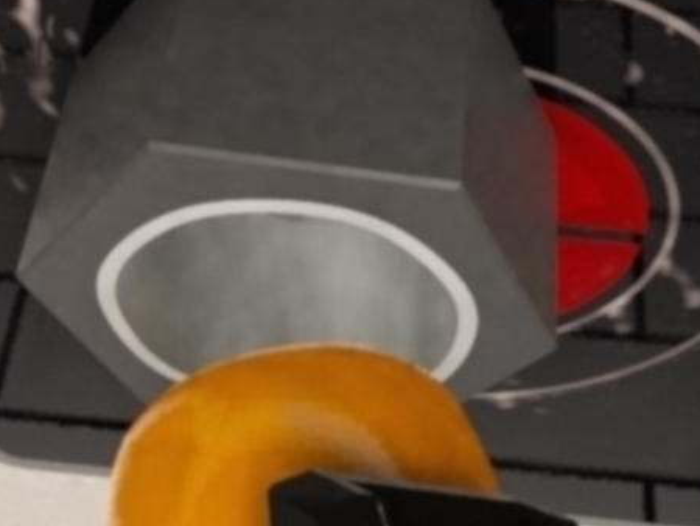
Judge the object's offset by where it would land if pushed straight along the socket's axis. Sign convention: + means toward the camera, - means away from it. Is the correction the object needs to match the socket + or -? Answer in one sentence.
The correction is -.
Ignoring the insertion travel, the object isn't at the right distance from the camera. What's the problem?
It's too close to the camera.
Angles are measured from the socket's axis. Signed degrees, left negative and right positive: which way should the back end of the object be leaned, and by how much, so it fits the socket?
-16°
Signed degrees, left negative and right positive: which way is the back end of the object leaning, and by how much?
+16°
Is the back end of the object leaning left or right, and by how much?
Right, 16°
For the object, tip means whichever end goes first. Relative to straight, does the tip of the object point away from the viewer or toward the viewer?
toward
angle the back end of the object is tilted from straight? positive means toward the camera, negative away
-3°
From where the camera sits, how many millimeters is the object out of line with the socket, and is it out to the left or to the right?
1 mm, to the right
